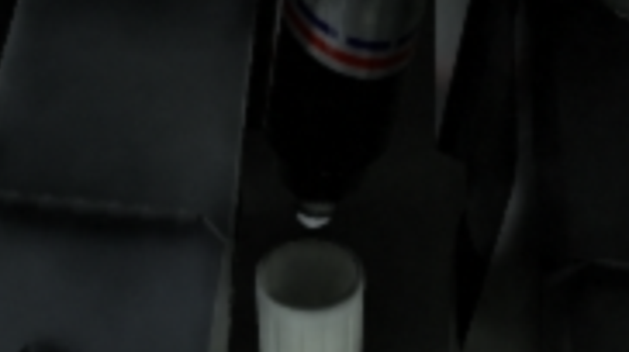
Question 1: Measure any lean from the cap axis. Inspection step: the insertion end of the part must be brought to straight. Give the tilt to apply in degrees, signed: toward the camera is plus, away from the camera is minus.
15.1°

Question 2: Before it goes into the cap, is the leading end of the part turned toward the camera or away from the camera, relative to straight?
away

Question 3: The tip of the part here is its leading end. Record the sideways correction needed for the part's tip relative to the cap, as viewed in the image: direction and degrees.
Right, 4.9°

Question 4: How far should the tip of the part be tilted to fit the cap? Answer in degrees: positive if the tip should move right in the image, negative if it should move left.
+4.9°
